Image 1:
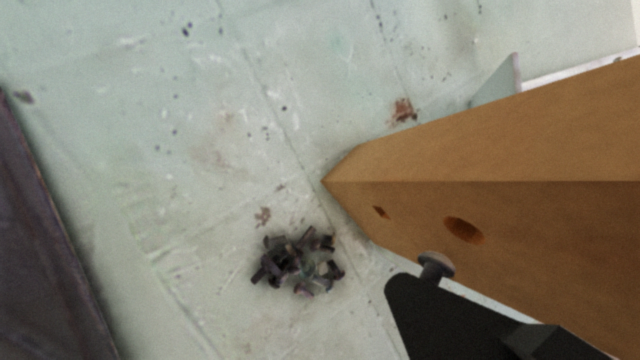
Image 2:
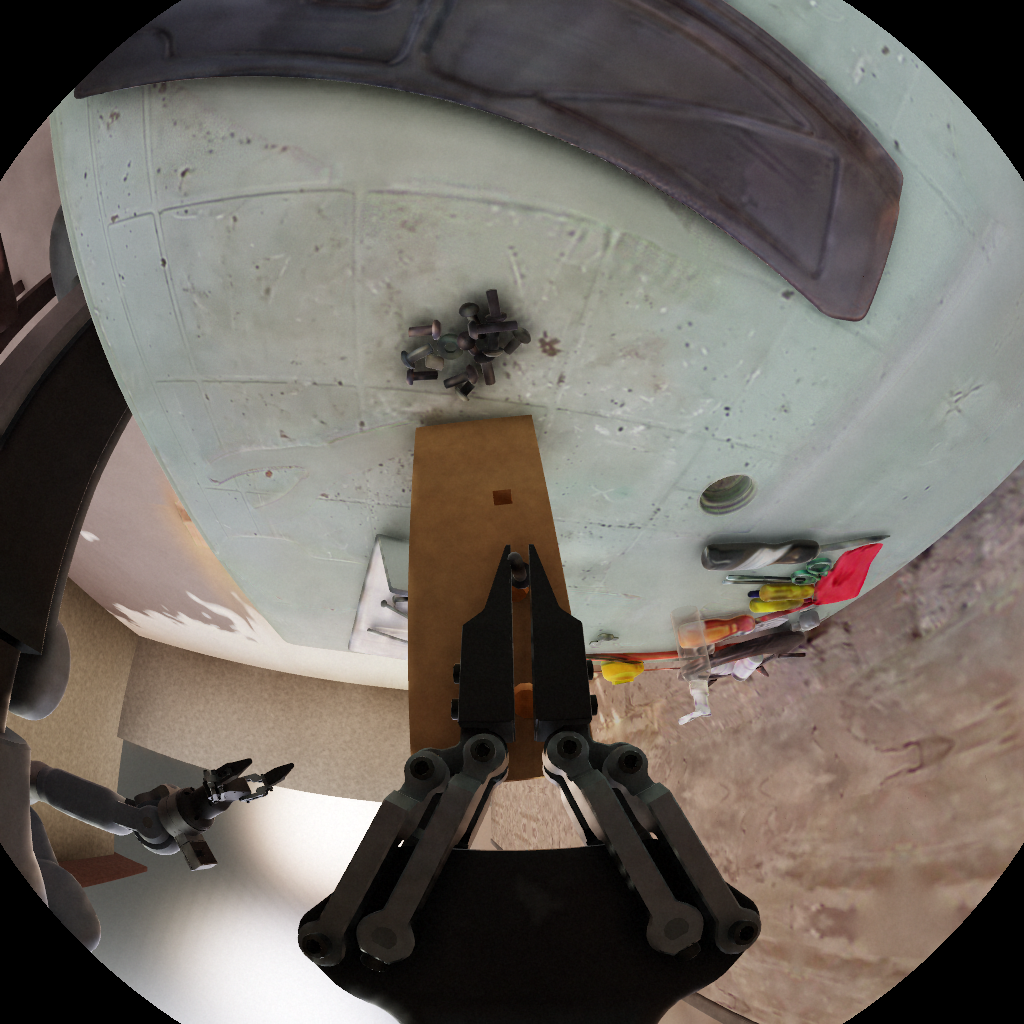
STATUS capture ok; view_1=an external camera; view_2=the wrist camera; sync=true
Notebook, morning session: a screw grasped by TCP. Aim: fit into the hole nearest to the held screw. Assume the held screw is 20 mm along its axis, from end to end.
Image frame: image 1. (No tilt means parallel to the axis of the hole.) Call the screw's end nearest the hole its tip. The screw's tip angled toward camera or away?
away
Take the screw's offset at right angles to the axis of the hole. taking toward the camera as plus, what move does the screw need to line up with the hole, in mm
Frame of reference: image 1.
-3.4 mm
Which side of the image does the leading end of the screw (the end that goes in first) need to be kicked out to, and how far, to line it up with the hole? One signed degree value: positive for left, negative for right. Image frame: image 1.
-10°
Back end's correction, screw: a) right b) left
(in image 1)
b
